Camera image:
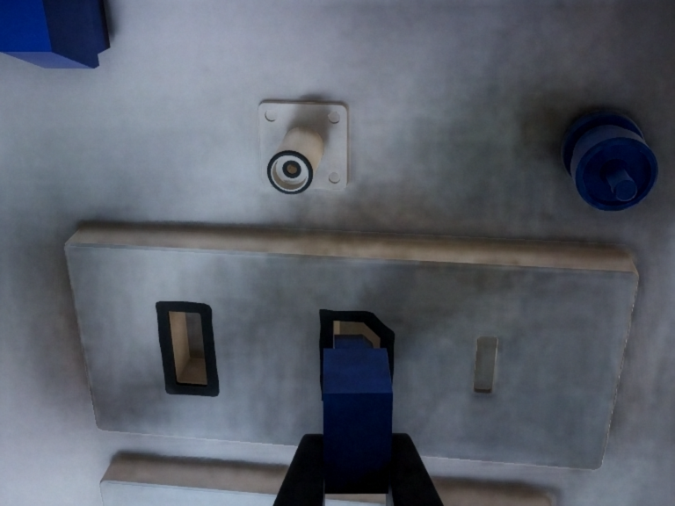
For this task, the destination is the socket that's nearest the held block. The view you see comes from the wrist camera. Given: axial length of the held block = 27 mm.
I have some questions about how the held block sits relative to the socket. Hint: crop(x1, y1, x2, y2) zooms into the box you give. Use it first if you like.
crop(230, 276, 460, 506)
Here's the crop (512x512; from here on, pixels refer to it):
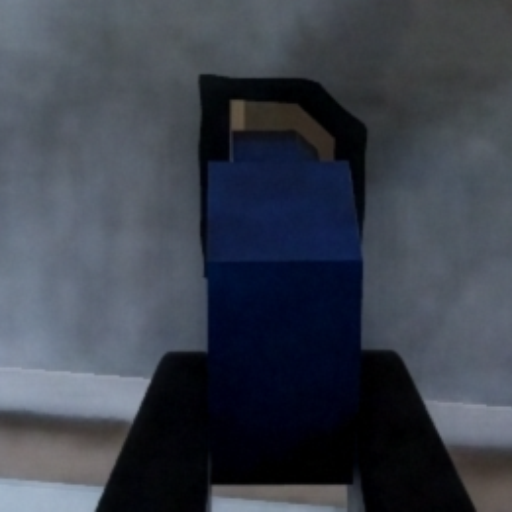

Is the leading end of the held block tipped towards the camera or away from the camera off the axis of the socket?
Away

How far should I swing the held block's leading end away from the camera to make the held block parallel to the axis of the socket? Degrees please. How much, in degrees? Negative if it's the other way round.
-7

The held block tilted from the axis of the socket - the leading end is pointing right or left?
Left
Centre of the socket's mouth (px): [281, 185]
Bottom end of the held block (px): [274, 209]
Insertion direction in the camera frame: [0.12, -0.44, 0.89]
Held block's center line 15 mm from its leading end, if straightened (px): [256, 310]
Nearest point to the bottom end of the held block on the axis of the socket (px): [277, 208]
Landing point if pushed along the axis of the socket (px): [278, 185]
